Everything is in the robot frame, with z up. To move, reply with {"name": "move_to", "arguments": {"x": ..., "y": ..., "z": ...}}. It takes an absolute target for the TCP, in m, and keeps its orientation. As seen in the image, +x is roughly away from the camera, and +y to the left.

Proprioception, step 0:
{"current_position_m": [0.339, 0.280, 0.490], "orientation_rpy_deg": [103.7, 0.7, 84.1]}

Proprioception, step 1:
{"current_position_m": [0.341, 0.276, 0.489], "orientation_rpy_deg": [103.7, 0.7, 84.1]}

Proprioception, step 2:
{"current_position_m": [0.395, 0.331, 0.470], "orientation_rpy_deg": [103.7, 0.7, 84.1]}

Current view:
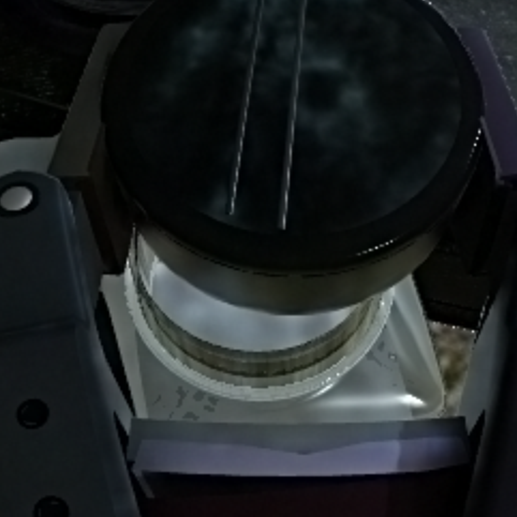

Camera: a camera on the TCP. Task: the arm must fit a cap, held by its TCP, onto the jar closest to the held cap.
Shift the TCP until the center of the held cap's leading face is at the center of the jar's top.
{"name": "move_to", "arguments": {"x": 0.392, "y": 0.337, "z": 0.450}}
